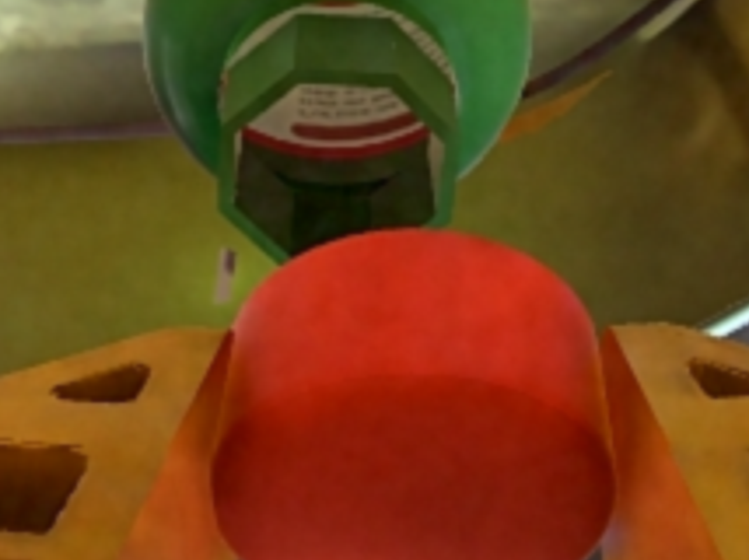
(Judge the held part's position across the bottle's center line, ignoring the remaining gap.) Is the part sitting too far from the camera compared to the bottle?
Yes
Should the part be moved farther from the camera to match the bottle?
No
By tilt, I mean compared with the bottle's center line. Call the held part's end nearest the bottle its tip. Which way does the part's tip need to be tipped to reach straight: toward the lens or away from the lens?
Away from the lens, by 5°.
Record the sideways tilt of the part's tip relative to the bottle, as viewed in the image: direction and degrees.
Right, 4°
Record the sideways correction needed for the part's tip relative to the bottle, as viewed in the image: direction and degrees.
Left, 4°
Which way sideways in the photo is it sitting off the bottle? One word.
right
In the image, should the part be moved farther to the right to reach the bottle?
No
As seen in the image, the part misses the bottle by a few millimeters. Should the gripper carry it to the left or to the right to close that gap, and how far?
To the left, 5.2 mm
